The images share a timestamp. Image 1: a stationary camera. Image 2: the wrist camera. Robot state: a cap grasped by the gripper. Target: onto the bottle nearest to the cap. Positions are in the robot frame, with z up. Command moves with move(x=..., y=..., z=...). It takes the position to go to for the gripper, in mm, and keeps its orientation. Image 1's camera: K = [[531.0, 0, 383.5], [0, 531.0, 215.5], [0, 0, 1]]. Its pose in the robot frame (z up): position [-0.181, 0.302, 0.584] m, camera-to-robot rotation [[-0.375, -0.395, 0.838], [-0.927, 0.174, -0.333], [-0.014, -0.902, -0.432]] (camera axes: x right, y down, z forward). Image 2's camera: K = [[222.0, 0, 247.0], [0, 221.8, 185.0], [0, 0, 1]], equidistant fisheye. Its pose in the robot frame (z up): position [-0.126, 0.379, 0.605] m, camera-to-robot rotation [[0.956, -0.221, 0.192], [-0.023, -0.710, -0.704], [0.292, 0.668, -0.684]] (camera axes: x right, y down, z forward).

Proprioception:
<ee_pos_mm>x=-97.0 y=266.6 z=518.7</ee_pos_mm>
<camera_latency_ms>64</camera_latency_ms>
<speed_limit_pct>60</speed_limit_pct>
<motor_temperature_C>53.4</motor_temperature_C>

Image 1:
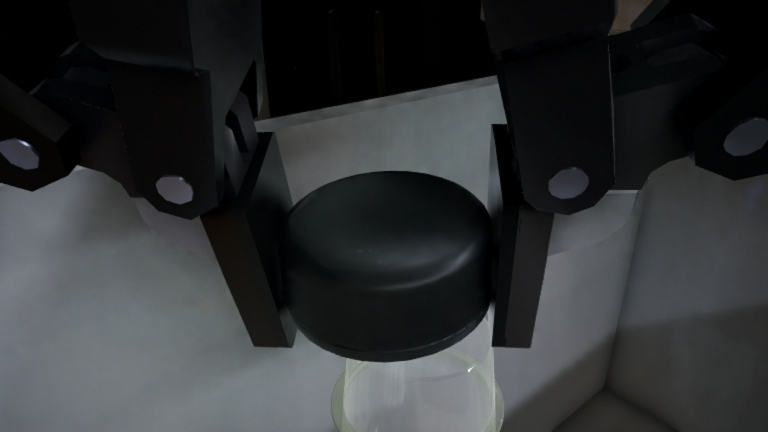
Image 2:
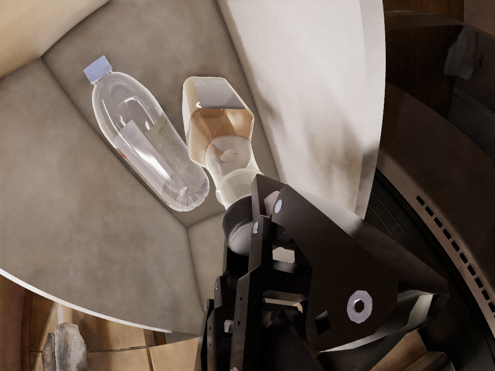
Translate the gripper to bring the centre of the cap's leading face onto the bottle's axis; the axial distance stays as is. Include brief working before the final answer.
Now at x=-97.0 y=266.6 z=518.7
Move by x=2.0 y=-7.9 z=0.0
x: -97.0 + 2.0 = -95.0
y: 266.6 - 7.9 = 258.7
z: 518.7 + 0.0 = 518.7
Answer: move(x=-95.0, y=258.7, z=518.7)
